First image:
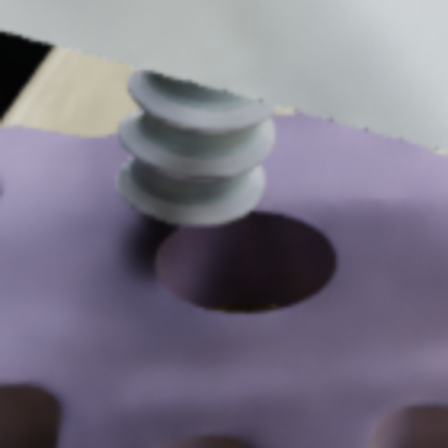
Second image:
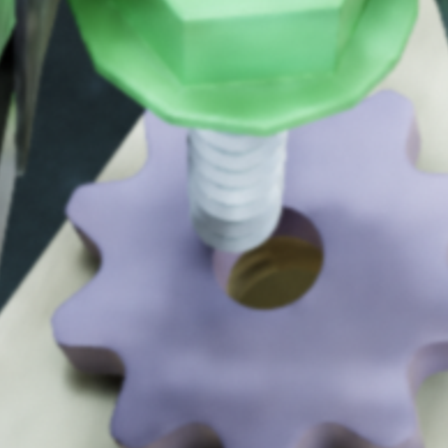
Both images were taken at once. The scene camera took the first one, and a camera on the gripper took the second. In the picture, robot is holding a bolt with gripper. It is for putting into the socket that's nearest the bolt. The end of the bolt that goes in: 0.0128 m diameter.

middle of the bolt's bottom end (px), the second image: (234, 212)
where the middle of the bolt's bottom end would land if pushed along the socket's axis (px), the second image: (240, 226)
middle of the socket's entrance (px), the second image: (267, 255)
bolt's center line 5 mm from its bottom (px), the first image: (198, 137)
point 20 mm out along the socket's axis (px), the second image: (235, 174)
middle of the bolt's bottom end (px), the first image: (186, 195)

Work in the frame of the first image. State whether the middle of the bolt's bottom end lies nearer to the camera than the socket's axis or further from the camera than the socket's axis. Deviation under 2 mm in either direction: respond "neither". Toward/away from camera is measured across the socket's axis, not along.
further

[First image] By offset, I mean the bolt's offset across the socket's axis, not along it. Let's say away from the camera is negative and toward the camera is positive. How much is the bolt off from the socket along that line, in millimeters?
-3.2 mm
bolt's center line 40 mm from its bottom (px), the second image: (241, 28)
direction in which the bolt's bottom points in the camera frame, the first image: [-0.17, 0.90, 0.40]

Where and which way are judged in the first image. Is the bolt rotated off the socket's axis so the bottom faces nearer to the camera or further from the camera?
nearer
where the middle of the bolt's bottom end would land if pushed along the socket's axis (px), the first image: (188, 237)
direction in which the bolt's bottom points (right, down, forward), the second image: [0.01, 0.64, 0.77]
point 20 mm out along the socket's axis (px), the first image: (239, 25)
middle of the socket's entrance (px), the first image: (245, 259)

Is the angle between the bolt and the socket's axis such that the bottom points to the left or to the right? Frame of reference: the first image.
left

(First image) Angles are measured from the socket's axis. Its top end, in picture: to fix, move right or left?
left

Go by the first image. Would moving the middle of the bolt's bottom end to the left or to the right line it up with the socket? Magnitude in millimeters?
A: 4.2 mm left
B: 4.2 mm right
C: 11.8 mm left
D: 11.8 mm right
B

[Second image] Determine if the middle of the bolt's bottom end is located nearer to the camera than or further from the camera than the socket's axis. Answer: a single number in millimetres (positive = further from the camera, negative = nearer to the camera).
5.0

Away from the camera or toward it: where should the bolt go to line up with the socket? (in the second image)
Toward it
